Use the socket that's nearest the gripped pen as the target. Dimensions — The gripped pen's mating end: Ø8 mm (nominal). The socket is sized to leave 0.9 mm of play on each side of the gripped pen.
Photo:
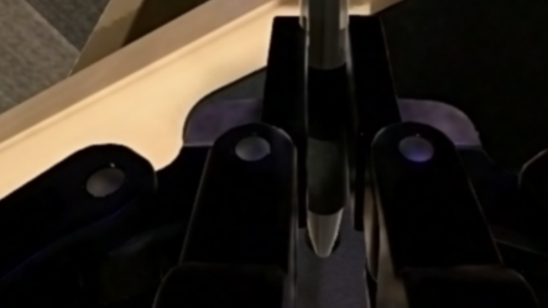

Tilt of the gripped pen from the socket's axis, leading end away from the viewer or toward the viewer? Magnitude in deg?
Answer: 7.7° toward
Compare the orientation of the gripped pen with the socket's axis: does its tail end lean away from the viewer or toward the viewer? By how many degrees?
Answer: 7.7° away
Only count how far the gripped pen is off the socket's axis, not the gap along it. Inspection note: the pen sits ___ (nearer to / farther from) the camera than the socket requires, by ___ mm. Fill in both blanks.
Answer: Nearer to, 8.4 mm
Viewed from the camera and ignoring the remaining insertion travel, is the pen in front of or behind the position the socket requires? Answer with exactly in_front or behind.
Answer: in_front
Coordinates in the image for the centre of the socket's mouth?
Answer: (322, 236)
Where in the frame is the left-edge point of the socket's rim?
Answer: (304, 235)
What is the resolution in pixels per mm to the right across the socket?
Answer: 3.8
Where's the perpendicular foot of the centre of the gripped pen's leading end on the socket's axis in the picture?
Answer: (323, 219)
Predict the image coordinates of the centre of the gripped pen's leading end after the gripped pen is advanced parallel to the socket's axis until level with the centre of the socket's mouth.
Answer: (322, 268)
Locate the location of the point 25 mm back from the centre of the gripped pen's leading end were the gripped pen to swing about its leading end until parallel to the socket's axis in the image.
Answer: (324, 182)
